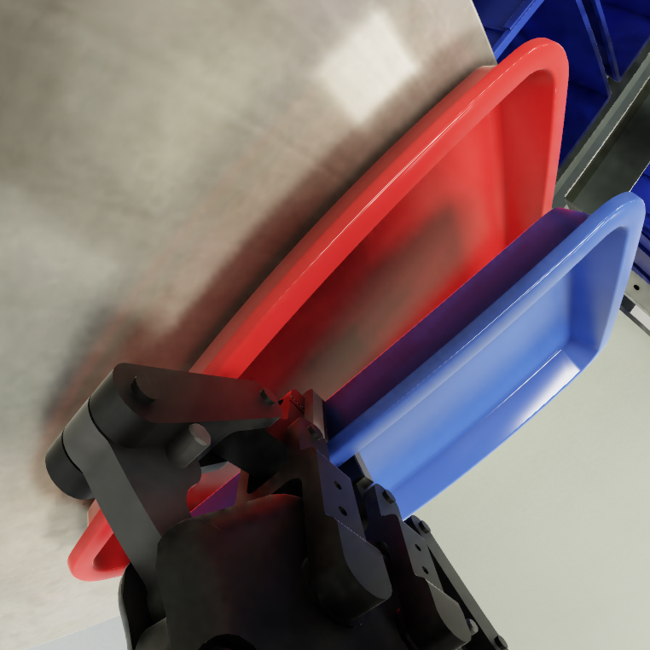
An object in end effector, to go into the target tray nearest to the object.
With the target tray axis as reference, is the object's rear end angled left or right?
left
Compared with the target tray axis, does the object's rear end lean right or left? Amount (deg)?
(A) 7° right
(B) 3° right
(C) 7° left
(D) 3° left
C
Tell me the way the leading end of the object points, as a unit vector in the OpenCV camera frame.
[-0.55, -0.68, 0.49]
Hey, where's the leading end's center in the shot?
[410, 426]
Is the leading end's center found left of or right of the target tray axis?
right
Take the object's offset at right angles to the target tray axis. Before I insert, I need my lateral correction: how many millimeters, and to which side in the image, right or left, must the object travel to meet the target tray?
1.5 mm, left
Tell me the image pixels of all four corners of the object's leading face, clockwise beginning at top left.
[141, 548], [572, 178], [562, 339], [334, 526]
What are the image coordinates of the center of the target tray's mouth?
[371, 389]
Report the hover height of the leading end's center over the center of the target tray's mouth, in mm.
30.6
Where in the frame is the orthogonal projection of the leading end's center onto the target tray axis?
[406, 426]
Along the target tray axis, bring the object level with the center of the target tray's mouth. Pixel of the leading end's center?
[376, 391]
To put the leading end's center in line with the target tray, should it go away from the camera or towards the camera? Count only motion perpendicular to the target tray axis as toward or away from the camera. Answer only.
towards
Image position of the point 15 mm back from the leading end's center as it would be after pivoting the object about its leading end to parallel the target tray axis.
[427, 443]
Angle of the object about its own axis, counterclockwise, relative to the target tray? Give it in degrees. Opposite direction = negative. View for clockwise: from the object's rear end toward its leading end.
-1
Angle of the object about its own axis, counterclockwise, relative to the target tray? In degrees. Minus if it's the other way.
-1
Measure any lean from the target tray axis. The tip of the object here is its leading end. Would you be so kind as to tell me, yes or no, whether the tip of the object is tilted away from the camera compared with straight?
Yes
